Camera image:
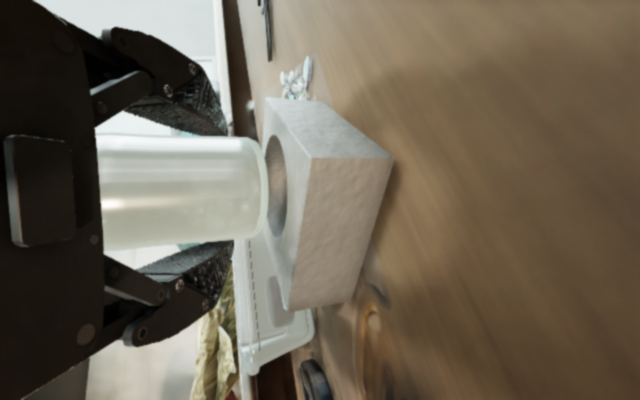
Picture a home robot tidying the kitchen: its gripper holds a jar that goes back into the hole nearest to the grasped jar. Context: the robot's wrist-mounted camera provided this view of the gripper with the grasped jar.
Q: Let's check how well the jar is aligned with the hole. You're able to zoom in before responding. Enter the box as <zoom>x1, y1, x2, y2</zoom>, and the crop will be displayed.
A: <zoom>70, 20, 380, 330</zoom>
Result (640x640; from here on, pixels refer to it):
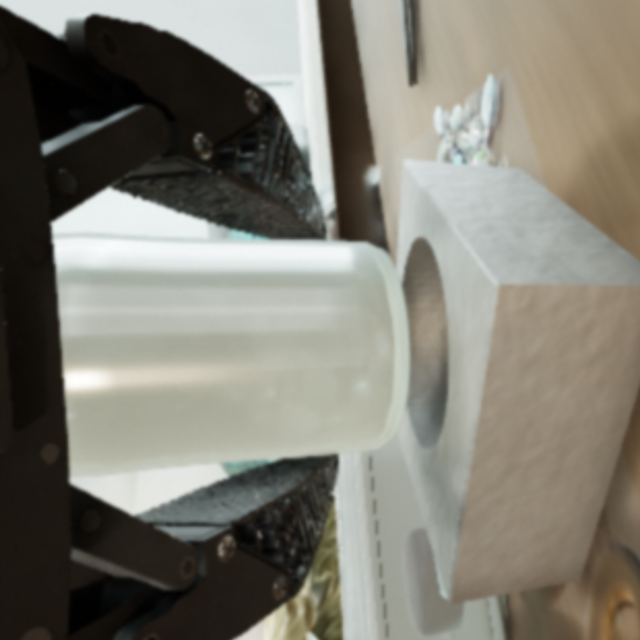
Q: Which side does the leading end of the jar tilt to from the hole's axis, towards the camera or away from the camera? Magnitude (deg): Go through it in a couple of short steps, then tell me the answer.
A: If it were straight, the jar would be seen about 80° from end-on
It's seen about 76° from end-on
Its rear end leans 80 - 76 = 4° towards the camera, so its leading end points away from the camera
So: 4° away
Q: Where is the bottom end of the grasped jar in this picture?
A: (387, 346)
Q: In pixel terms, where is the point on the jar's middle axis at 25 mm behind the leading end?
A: (308, 349)
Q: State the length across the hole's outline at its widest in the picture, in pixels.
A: 214
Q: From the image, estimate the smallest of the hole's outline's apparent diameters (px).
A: 48
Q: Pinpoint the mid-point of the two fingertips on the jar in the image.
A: (329, 348)
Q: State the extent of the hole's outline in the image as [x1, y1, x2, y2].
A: [400, 237, 448, 451]
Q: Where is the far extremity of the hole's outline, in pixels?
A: (400, 345)
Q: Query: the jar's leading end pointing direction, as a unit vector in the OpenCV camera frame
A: [0.90, -0.05, 0.43]
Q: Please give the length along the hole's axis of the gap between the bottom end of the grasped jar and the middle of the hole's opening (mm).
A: 8.7
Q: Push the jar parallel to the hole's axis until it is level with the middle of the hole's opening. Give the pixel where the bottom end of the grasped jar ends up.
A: (413, 345)
